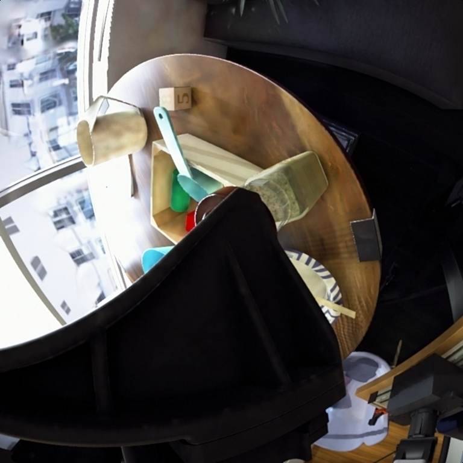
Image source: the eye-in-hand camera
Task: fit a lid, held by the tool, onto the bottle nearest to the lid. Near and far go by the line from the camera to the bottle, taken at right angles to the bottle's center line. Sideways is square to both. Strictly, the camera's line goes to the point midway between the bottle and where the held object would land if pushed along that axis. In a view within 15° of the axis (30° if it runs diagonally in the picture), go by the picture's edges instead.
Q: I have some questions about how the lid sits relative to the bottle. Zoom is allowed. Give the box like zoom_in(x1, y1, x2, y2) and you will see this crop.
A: zoom_in(130, 130, 310, 310)
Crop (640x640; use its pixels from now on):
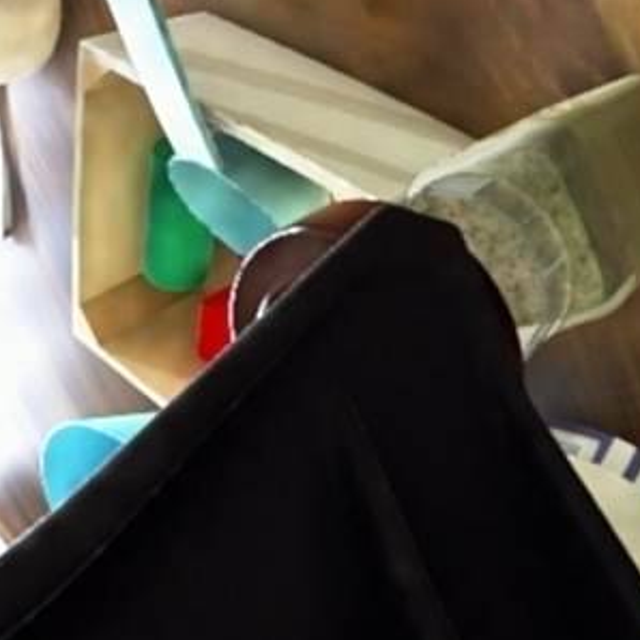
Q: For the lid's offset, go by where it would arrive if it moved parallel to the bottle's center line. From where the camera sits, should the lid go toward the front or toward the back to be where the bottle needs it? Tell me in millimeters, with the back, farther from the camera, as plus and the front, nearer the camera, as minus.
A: +10 mm
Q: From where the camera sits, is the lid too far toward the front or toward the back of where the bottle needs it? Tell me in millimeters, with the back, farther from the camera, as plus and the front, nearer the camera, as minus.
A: -10 mm
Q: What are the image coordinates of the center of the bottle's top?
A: (455, 285)
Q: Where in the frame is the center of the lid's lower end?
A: (390, 339)
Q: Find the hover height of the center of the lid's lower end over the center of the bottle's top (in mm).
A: 34 mm
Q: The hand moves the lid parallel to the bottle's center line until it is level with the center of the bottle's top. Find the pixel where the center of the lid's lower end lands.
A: (491, 260)
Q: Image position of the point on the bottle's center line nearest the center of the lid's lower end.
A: (352, 365)
